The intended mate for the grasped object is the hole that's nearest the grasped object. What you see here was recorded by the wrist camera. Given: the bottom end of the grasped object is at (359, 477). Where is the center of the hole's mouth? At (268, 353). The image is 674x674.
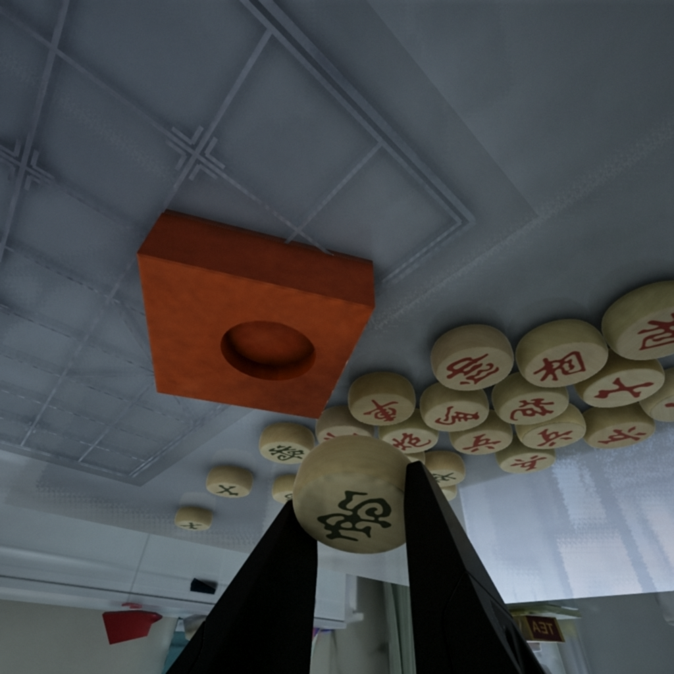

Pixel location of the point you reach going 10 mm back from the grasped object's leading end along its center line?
(356, 506)
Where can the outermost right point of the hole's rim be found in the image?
(315, 357)
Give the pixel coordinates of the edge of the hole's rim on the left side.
(220, 349)
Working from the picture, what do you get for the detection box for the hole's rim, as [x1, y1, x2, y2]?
[220, 320, 315, 380]
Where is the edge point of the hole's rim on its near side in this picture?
(267, 320)
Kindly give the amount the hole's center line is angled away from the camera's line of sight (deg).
52 degrees
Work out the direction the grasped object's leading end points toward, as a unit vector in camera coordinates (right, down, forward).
[0.13, -0.48, 0.87]
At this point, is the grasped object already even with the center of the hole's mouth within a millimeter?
No
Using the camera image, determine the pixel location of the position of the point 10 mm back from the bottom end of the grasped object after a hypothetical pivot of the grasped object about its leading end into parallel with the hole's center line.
(359, 512)
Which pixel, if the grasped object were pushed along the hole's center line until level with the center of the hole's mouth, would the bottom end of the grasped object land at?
(358, 350)
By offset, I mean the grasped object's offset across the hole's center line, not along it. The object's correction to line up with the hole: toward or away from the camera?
Away
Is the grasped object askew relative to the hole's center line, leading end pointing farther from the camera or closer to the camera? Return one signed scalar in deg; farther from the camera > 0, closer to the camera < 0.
19
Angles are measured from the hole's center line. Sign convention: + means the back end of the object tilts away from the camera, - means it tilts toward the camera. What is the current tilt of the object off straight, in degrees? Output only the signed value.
-19
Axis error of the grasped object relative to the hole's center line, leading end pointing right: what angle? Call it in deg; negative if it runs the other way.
8
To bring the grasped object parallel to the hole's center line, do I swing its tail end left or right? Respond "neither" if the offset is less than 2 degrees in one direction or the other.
Right
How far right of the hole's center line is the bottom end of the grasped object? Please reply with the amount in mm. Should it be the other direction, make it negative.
35
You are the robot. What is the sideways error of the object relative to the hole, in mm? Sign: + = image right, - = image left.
+35 mm
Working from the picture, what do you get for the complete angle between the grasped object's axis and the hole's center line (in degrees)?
20 degrees
